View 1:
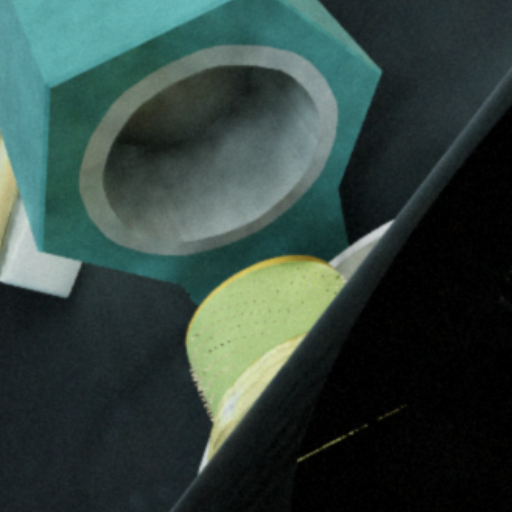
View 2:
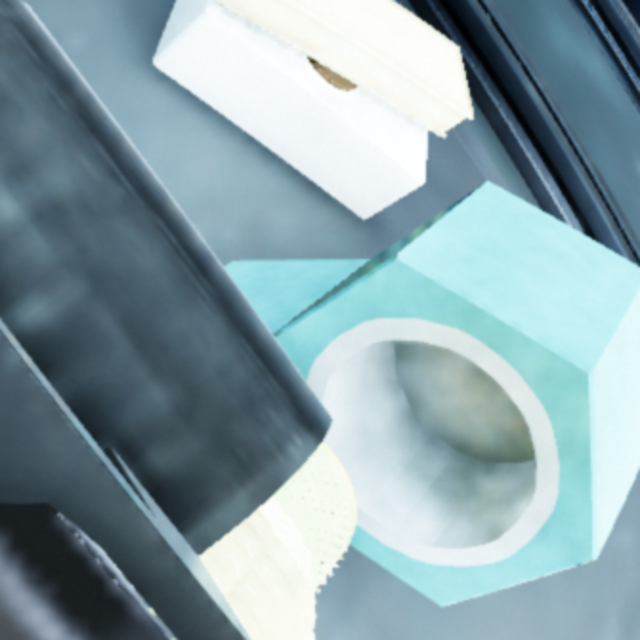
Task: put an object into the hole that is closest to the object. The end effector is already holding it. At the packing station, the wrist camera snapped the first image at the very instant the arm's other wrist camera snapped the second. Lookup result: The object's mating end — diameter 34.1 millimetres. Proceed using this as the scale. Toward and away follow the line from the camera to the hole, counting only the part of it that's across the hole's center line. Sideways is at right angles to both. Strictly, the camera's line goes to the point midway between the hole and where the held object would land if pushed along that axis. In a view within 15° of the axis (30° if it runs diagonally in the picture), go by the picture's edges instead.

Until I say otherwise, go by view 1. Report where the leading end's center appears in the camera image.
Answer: (266, 316)
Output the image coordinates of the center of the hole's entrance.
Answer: (218, 160)
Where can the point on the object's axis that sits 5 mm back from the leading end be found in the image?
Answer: (279, 341)
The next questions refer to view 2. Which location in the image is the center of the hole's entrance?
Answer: (423, 450)
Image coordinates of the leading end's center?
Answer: (272, 489)
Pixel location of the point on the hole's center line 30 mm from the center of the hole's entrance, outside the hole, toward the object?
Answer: (318, 571)
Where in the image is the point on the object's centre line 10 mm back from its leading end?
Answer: (234, 531)
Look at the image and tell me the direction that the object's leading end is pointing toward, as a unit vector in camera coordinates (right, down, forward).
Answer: [0.54, -0.42, 0.73]
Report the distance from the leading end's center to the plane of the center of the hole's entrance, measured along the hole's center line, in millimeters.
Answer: 21.7
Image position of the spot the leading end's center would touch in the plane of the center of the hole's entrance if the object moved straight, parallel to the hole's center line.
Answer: (351, 412)
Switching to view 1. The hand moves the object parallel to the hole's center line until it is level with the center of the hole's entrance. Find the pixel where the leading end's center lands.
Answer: (212, 216)
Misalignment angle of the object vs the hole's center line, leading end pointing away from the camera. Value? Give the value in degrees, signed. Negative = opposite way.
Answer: 5
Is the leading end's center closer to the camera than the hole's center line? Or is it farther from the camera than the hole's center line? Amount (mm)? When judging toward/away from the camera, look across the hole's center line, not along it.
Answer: 11.1 mm farther
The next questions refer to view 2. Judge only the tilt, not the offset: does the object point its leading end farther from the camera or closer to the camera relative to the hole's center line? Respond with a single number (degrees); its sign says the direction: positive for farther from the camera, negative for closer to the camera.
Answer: 3
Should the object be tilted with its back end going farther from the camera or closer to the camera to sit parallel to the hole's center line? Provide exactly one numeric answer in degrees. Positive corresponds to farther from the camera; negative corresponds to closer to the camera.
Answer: 3
